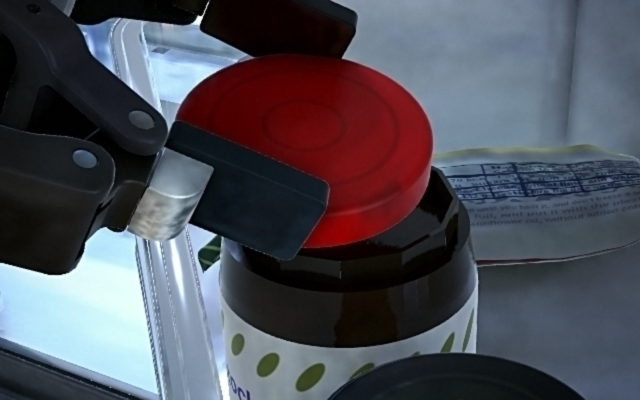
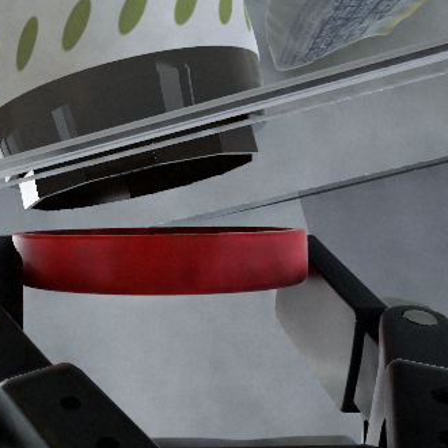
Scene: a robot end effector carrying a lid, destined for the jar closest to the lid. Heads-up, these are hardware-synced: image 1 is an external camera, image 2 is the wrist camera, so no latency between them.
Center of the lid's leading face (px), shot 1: [302, 159]
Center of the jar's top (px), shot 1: [345, 197]
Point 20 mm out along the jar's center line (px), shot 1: [343, 128]
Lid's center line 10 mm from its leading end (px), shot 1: [304, 128]
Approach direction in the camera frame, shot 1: [0.04, 0.85, 0.52]
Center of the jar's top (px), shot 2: [141, 185]
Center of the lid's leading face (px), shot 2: [155, 230]
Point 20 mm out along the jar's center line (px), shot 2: [160, 267]
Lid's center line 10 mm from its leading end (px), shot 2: [156, 275]
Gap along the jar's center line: 11.7 mm
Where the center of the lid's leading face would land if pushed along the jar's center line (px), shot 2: [143, 179]
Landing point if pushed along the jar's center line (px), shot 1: [304, 199]
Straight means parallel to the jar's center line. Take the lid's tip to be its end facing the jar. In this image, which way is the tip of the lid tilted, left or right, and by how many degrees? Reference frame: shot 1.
Left, 5.1 degrees
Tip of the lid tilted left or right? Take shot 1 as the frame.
Left
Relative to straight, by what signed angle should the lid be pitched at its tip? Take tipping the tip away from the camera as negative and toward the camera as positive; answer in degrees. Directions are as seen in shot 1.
+10.8°
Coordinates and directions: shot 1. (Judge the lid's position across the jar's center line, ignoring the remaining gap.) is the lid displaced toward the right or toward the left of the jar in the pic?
toward the left
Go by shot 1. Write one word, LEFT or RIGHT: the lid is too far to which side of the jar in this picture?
LEFT
